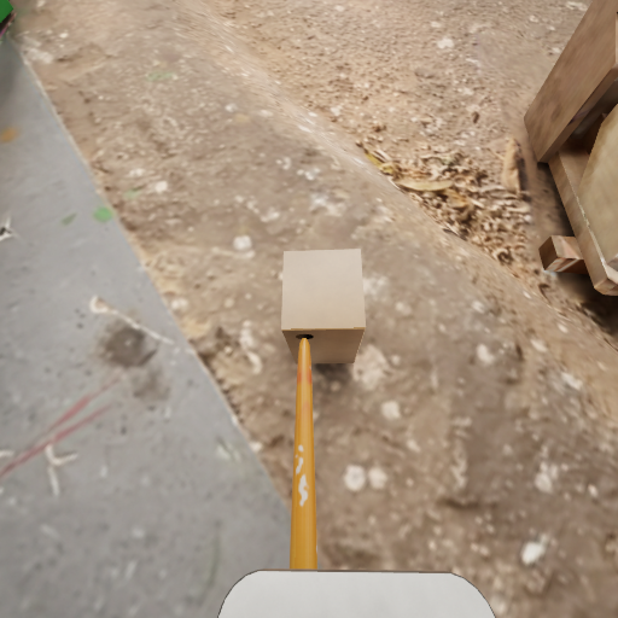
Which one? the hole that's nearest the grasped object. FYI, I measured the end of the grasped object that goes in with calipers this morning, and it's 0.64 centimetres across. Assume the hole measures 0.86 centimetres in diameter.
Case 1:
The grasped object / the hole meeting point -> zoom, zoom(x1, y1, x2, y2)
zoom(230, 300, 360, 430)
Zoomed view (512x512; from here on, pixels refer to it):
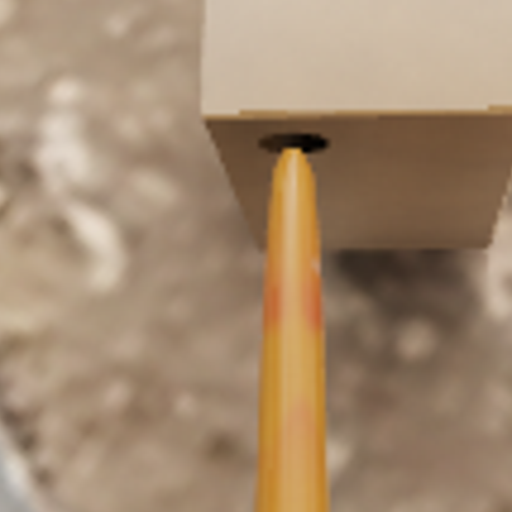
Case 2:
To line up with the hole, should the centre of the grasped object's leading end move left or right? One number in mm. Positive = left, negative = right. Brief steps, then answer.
Leading end at (293, 150), hole at (293, 143)
Gap along the axis ≈ 3.2 mm
Pushed straight in, it lands at (293, 123)
Its miss has a component of 0.5 px left
Scale that way ≈ 8.52 px/mm
Offset = 0.5 / 8.52 = 0.1 mm
Answer: -0.1
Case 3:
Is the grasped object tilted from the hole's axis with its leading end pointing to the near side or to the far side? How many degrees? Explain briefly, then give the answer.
If it were straight, the grasped object would be seen about 73° from end-on
It's seen about 73° from end-on
Its rear end leans 73 - 73 = 0°
Answer: 0 degrees
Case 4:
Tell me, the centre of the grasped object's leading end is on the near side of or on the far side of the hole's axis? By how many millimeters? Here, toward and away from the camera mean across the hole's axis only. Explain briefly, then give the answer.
Leading end at (293, 150), hole at (293, 143)
Gap along the axis ≈ 3.2 mm
Pushed straight in, it lands at (293, 123)
Its miss has a component of 20.0 px to the near side
Scale that way ≈ 2.53 px/mm
Offset = 20.0 / 2.53 = 7.9 mm
Answer: Near side, 7.9 mm
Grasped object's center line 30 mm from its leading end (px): (292, 424)
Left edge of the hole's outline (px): (257, 143)
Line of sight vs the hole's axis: 73 degrees
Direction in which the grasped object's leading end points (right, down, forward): [0.00, -0.93, 0.37]
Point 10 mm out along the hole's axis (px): (293, 225)
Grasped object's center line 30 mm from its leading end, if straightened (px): (292, 424)
